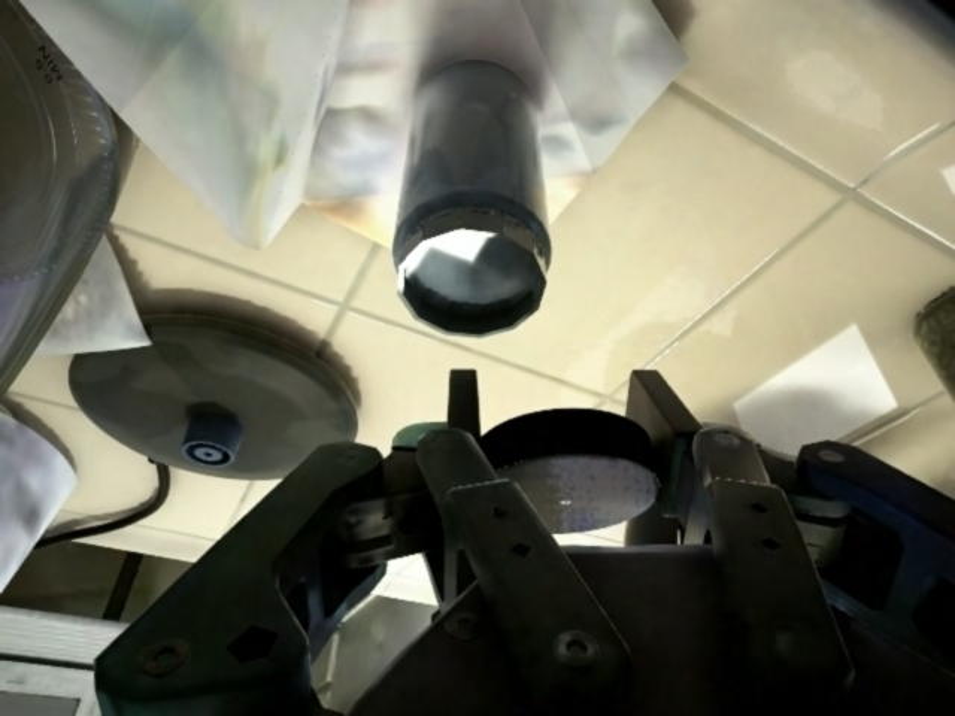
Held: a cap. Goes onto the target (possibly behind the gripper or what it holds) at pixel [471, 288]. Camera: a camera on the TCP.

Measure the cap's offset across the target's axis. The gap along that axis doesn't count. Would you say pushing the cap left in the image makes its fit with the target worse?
No

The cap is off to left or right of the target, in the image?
Right

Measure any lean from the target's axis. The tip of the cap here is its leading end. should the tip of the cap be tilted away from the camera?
yes

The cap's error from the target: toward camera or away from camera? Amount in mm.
Away from camera, 24.5 mm.

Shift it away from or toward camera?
Toward
